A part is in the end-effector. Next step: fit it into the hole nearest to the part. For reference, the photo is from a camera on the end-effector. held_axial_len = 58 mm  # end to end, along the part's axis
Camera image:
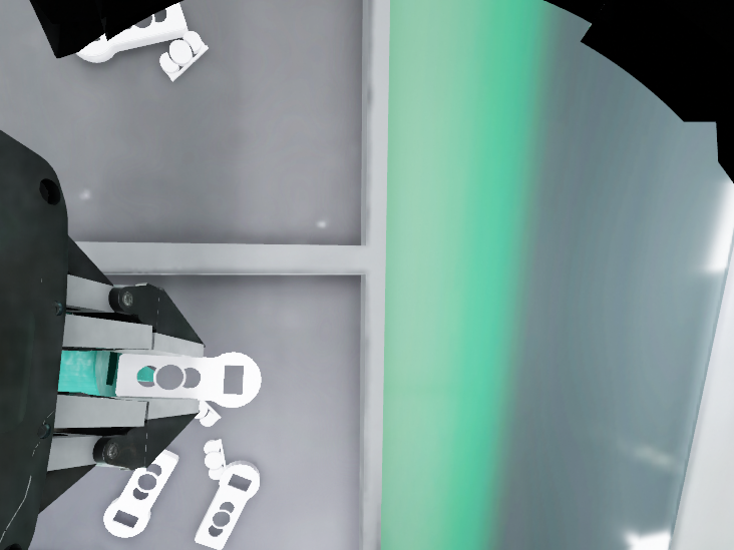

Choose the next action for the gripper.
Tilt the part's rear end 6 deg toward the viewer, pivoting on its leading end. Shift the part 5.4 mm toward the top of the picture. Then slide it straight in.
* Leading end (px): (119, 375)
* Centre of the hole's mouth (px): (113, 362)
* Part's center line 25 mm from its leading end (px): (183, 378)
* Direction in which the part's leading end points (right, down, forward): [-0.96, -0.06, -0.26]
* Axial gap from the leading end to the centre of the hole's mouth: 3.2 mm
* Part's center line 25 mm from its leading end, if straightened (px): (182, 378)
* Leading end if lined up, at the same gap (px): (121, 362)
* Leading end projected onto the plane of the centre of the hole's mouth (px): (111, 375)
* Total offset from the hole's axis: 5.4 mm
